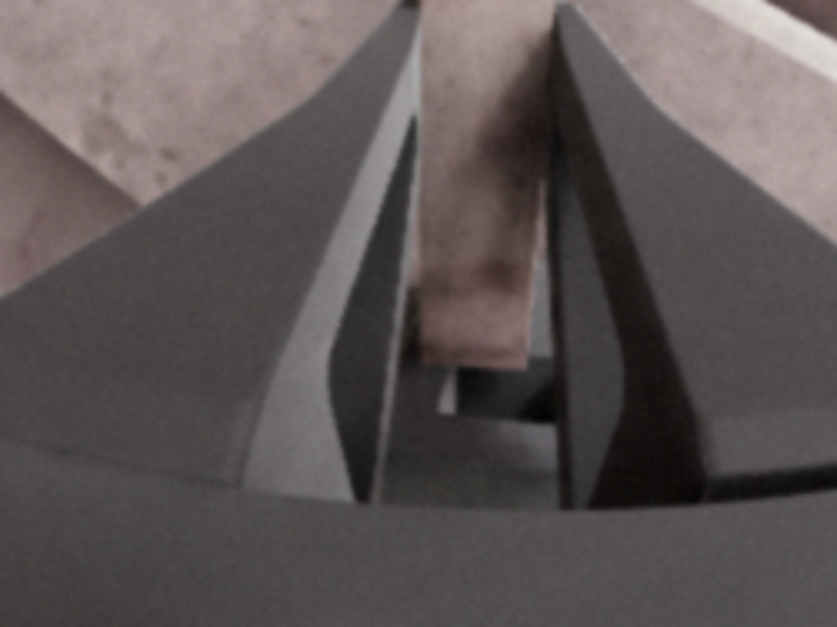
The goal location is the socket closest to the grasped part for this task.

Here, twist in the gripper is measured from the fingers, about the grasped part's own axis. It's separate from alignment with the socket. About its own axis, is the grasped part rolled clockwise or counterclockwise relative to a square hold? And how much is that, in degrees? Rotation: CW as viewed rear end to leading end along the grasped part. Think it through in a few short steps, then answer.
Across its leading end, its midline runs from (424, 331) to (527, 336)
Square in the fingers, that would run from (424, 332) to (527, 335)
So it's rolled about 2° clockwise
Final answer: 2 degrees clockwise
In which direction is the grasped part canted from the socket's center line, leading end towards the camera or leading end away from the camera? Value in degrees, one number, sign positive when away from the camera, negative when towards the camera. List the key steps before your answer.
If it were straight, the grasped part would be seen about 54° from end-on
It's seen about 45° from end-on
Its rear end leans 54 - 45 = 9° towards the camera, so its leading end points away from the camera
Final answer: 9
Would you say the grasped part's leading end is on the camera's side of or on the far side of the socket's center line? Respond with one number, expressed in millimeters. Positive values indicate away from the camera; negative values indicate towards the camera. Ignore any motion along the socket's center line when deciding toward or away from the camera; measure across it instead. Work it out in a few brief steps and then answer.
Leading end at (475, 334), socket at (505, 384)
Gap along the axis ≈ 2.3 mm
Pushed straight in, it lands at (475, 345)
Its miss has a component of 37.9 px away from the camera
Scale that way ≈ 3.78 px/mm
Offset = 37.9 / 3.78 = 10.0 mm
Final answer: 10.0
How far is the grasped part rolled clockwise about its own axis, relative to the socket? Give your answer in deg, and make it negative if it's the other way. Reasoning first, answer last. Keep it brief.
Across its leading end, its midline runs from (424, 331) to (527, 336)
Matched to the socket, that would run from (425, 327) to (526, 340)
So it's rolled about 6° counterclockwise
Final answer: -6
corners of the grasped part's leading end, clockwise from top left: (429, 299), (527, 304), (526, 371), (419, 365)
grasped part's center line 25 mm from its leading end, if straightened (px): (482, 198)
